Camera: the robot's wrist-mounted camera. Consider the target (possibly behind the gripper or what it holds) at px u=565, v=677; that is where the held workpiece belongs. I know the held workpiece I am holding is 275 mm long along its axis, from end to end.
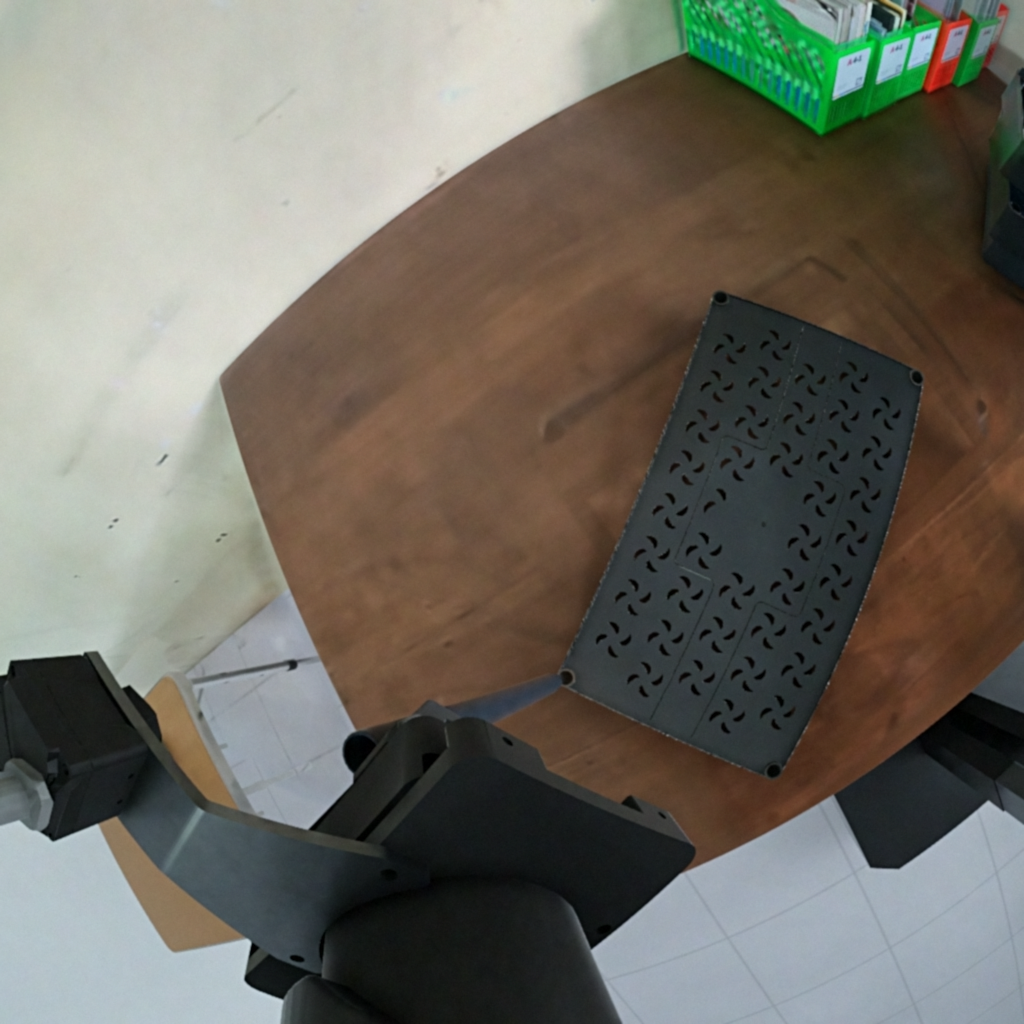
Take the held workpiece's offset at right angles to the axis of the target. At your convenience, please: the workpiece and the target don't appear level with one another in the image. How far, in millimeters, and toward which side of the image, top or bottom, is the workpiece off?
Toward the top, 3.4 mm

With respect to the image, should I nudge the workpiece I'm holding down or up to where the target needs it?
down

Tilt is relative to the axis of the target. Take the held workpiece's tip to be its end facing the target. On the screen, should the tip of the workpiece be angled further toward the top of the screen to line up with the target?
Yes

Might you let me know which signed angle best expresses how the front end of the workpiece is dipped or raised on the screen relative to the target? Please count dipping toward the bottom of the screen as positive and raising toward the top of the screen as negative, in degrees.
+6°

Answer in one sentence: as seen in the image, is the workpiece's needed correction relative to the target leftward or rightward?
Its needed correction is rightward.
